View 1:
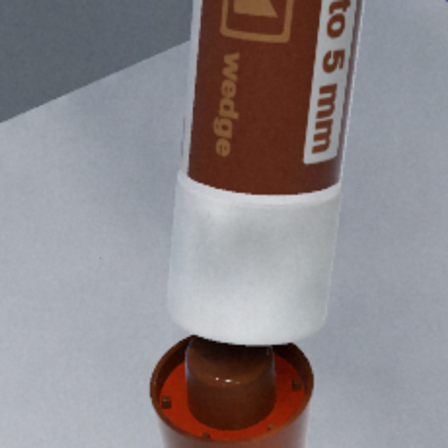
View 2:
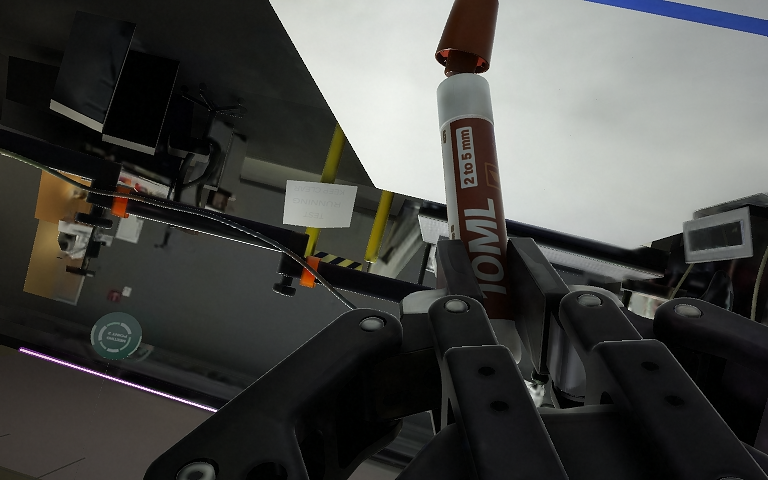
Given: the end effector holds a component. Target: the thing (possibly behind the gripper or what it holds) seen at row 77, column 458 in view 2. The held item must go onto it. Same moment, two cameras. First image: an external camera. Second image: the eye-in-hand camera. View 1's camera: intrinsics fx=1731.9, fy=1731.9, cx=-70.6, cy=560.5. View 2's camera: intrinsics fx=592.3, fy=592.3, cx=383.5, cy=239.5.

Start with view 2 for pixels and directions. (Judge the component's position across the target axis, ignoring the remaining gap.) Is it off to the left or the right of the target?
right
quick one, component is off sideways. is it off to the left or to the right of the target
to the right
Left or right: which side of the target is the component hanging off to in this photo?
right
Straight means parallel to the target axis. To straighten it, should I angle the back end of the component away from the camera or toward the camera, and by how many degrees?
Away from the camera, 17.0 degrees
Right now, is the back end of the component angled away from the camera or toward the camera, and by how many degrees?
Toward the camera, 17.0 degrees
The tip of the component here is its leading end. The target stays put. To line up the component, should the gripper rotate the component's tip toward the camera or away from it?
Rotate the tip 17.0° toward the camera.
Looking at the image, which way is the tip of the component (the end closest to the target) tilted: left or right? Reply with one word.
left
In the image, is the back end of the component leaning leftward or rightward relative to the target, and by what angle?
Rightward, 16.6°
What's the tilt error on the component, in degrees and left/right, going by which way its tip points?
16.6° left
